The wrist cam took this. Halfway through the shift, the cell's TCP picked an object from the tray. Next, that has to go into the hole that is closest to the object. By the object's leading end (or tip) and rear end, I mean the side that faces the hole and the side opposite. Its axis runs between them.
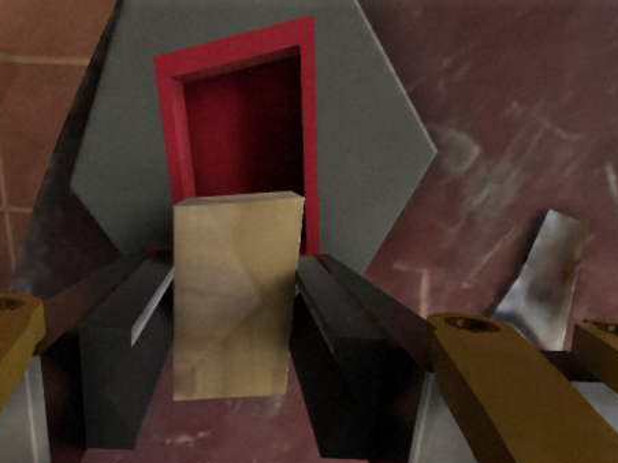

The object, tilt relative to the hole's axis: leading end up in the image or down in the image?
down
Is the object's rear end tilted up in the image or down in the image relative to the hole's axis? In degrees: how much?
3° up
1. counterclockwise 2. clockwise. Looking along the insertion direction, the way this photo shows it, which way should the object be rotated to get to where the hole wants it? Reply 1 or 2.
1
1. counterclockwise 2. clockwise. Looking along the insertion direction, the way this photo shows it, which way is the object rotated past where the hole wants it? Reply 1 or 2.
2
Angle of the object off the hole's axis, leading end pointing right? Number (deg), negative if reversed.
-7
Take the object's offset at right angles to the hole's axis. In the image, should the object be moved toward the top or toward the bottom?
Top
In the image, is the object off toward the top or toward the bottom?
Bottom
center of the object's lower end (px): (233,279)
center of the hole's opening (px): (241,170)
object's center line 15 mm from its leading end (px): (233,293)
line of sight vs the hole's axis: 7°
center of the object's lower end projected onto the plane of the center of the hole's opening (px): (236,274)
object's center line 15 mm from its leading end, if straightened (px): (227,295)
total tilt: 7°
